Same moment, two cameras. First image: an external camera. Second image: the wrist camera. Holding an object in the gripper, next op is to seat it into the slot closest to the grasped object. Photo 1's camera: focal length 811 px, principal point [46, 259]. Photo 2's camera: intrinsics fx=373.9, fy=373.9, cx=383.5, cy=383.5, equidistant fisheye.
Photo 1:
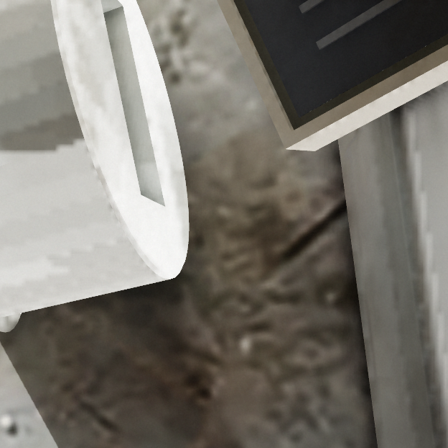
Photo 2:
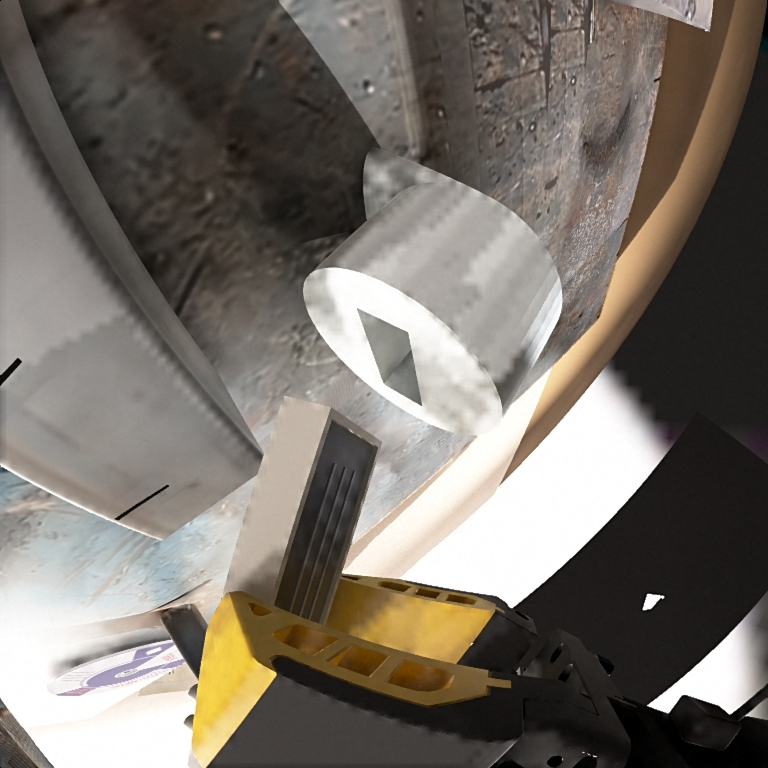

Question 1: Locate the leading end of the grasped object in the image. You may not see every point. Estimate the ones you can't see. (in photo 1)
[255, 53]
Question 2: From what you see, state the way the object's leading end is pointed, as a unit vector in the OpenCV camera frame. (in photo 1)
[-0.70, 0.39, 0.60]
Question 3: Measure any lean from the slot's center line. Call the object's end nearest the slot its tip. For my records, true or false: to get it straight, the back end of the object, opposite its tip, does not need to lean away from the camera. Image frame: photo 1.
False
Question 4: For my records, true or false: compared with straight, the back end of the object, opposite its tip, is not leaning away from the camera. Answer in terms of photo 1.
True
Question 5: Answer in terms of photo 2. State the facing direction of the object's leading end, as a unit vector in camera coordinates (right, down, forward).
[0.29, -0.92, 0.26]
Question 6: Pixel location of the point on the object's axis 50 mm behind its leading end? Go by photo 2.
[289, 583]
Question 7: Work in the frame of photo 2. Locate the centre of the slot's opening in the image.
[393, 363]
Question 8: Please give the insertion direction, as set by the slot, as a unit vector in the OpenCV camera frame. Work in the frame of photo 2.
[0.59, -0.75, 0.30]
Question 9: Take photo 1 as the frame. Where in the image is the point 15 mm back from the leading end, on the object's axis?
[329, 5]
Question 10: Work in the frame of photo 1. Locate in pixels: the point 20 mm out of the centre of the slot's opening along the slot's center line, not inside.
[234, 60]
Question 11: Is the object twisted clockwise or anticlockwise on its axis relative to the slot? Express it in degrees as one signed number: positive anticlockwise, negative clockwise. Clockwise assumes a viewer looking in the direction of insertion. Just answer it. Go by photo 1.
3
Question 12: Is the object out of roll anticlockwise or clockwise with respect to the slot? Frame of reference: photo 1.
Anticlockwise
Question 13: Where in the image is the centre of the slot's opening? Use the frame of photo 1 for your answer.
[131, 93]
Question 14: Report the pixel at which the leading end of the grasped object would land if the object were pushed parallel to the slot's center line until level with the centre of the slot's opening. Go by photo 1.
[134, 92]
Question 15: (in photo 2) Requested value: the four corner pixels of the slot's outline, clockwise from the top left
[356, 307], [408, 332], [422, 406], [383, 384]
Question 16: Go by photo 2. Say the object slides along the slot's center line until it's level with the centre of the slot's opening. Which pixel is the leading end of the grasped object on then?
[387, 361]
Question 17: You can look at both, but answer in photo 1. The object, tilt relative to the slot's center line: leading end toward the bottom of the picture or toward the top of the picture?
Down
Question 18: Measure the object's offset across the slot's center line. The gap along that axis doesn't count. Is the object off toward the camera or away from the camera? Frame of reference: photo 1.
away from the camera
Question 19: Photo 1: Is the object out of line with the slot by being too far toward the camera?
No
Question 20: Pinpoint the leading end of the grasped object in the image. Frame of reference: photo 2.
[339, 422]
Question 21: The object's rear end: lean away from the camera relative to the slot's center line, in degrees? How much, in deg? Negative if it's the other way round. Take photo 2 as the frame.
1
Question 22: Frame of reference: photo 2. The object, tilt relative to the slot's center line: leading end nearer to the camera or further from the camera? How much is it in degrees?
Nearer, 1 deg
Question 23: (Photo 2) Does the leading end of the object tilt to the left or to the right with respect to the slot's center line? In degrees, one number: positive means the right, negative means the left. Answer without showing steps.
-20
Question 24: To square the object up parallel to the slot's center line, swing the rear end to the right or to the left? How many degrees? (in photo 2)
Left, 20 deg
